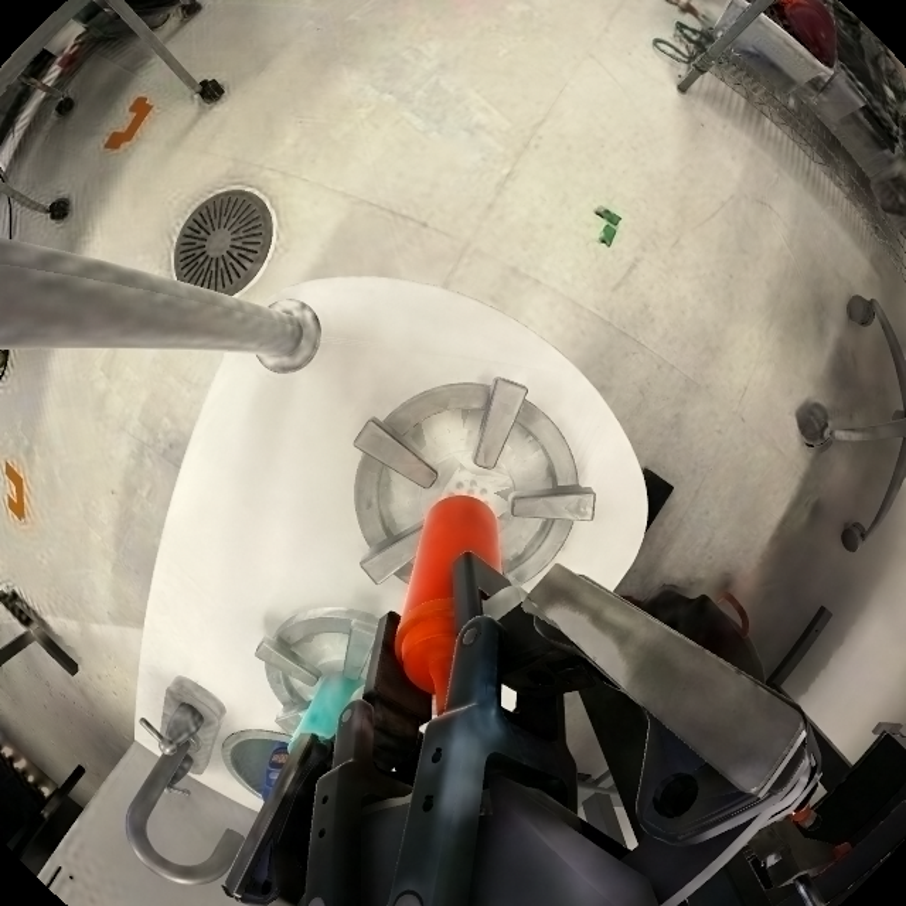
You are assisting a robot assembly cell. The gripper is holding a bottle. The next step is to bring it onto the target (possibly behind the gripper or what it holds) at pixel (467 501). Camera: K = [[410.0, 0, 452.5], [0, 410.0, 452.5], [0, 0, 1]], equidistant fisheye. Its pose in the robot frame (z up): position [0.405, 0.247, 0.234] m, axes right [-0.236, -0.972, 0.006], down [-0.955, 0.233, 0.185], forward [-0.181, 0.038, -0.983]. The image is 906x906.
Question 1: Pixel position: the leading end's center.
(460, 528)
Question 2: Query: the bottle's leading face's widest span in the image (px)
73 px
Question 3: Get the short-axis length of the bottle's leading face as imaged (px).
65 px
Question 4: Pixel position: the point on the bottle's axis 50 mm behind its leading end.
(458, 587)
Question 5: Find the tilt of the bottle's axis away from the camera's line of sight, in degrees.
27 degrees
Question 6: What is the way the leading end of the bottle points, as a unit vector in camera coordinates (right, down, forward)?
[0.03, -0.29, 0.96]
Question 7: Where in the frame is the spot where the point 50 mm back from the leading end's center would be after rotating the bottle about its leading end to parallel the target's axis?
(464, 576)
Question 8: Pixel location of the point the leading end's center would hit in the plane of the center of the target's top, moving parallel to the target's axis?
(459, 505)
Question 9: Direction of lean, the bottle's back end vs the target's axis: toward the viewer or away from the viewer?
Away
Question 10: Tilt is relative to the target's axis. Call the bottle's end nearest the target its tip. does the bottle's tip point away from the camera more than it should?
no
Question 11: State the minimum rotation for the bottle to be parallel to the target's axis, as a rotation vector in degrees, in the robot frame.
[4, 5, 0]
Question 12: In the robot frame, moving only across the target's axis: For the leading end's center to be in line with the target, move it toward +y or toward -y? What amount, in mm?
-y, 5.3 mm
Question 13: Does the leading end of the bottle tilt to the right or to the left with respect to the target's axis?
Right
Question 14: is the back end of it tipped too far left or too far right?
left
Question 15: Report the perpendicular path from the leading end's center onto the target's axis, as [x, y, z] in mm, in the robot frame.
[1.2, -5.3, 0.0]
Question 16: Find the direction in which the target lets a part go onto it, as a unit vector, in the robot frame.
[0.00, 0.00, -1.00]
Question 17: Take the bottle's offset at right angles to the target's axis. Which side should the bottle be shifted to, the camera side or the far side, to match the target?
The camera side, 1.9 mm.
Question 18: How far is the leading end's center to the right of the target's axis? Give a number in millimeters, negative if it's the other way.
-5.1
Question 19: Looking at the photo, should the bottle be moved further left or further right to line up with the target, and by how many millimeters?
Further right, 5.1 mm
